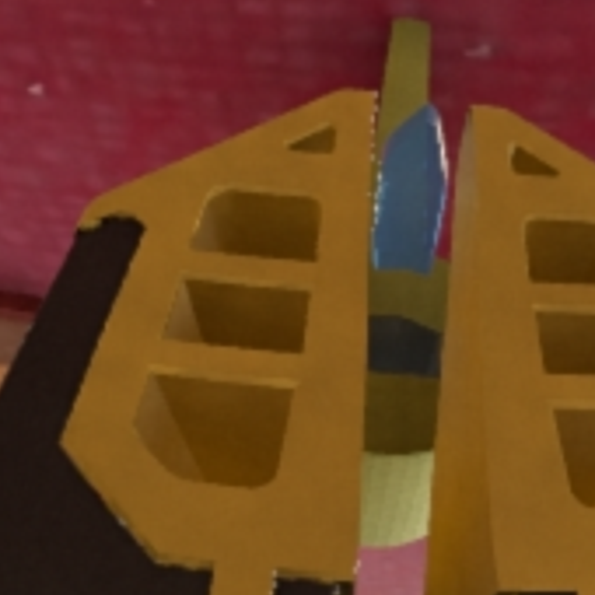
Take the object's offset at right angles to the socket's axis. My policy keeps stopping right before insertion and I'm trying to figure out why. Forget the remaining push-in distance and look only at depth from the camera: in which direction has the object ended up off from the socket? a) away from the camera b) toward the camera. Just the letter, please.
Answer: a
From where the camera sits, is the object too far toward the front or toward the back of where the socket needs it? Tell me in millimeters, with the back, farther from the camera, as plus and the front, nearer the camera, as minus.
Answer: +9 mm
